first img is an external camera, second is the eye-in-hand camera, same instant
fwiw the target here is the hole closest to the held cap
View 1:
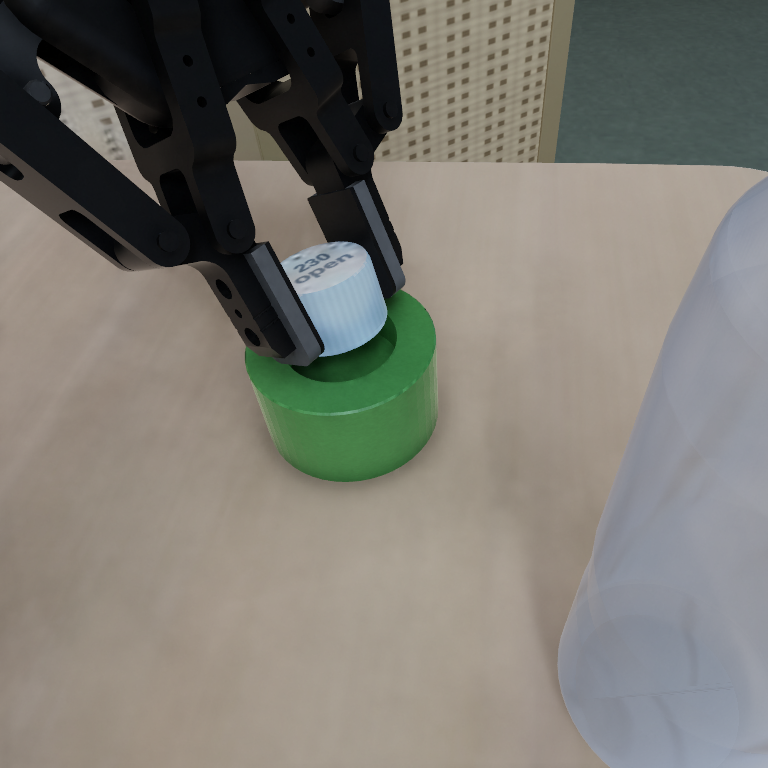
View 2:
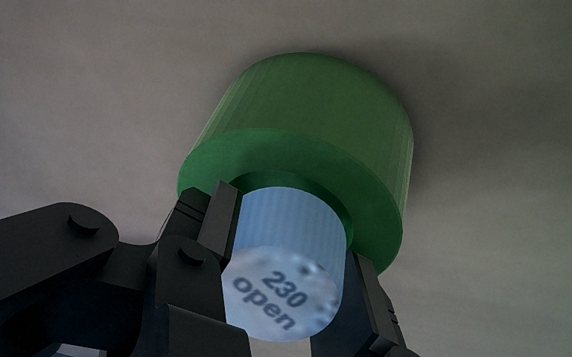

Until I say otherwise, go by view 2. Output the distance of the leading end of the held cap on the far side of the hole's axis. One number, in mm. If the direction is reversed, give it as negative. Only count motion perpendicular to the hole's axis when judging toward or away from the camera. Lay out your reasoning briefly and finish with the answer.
View 2: leading end at (282, 237), hole at (284, 222)
View 1: leading end at (337, 325), hole at (339, 339)
Let g be the gap along the axis, d the offset away from view 2's camera, and s the offset to the right in view 2
s ≈ 0.9 mm
In view 2 it looks 3.9 mm out along the axis: 0.76 g + 0.65 d = 3.9
In view 1 it looks 4.5 mm out along the axis: 0.73 g - 0.37 d + 0.58 s = 4.5
Solving: g = 5.3 mm, d = -0.2 mm
Answer: -0.2

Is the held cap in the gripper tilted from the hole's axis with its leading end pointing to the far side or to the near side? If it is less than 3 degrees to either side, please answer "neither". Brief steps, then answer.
If it were straight, the held cap would be seen about 51° from end-on
It's seen about 40° from end-on
Its tail end leans 51 - 40 = 11° to the near side, so its leading end points to the far side
Answer: Far side
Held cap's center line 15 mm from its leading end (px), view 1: (324, 286)
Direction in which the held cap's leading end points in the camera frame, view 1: [0.24, 0.76, 0.61]
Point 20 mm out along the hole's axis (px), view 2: (264, 280)
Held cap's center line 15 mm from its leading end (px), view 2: (275, 275)
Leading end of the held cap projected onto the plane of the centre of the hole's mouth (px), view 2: (287, 223)
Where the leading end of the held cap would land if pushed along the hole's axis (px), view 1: (340, 337)

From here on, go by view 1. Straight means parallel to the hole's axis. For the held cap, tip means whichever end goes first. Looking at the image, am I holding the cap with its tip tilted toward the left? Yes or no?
No

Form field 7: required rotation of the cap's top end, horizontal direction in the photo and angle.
Right, 7°
